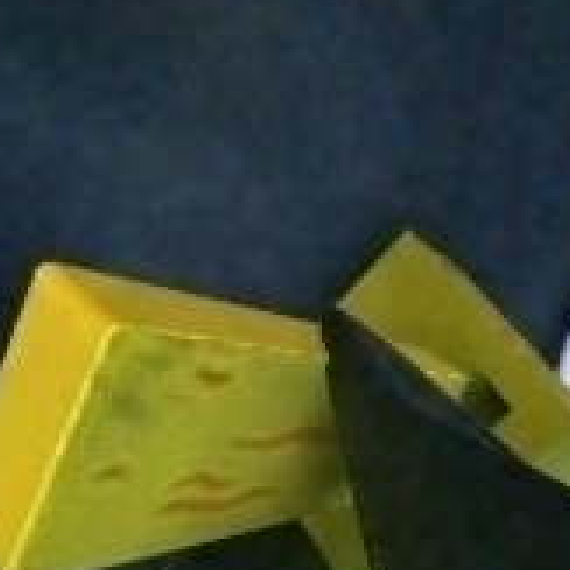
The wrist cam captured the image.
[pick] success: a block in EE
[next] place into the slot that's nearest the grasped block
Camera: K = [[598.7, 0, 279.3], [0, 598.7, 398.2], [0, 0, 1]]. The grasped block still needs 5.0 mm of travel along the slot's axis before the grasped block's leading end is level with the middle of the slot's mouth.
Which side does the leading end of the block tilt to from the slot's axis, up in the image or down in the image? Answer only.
Up
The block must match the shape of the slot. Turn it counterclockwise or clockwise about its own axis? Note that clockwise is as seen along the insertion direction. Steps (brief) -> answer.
Across its leading end, its midline runs from [375, 477] to [446, 362]
Matched to the slot, that would run from [363, 464] to [460, 374]
So it's rolled about 15° counterclockwise
So: Clockwise
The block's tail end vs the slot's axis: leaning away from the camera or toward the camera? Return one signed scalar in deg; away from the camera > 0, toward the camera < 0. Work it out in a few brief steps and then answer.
Leading end at [409, 421]
50 mm back along its center line: [230, 426]
If it were straight, that would be at [198, 327]
The difference has a component of 55.7 px toward the camera
At about 5.12 px/mm, that's 55.7 / 5.12 = 10.9 mm
Its tail end leans asin(10.9 / 50) = 13° that way, so its leading end points away from the camera
So: -13
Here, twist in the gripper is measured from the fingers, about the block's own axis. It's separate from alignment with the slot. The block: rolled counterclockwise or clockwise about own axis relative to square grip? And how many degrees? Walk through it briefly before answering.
Across its leading end, its midline runs from [375, 477] to [446, 362]
Square in the fingers, that would run from [363, 464] to [460, 374]
So it's rolled about 15° counterclockwise
So: 15 degrees counterclockwise
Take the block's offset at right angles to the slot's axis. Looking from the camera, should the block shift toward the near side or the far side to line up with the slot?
Near side
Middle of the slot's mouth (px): [434, 432]
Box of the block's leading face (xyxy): [353, 347, 472, 494]
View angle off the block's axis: 24 degrees
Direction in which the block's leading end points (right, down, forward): [0.58, 0.02, 0.81]
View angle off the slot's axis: 32 degrees
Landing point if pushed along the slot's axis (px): [423, 428]
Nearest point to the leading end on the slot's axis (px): [420, 426]
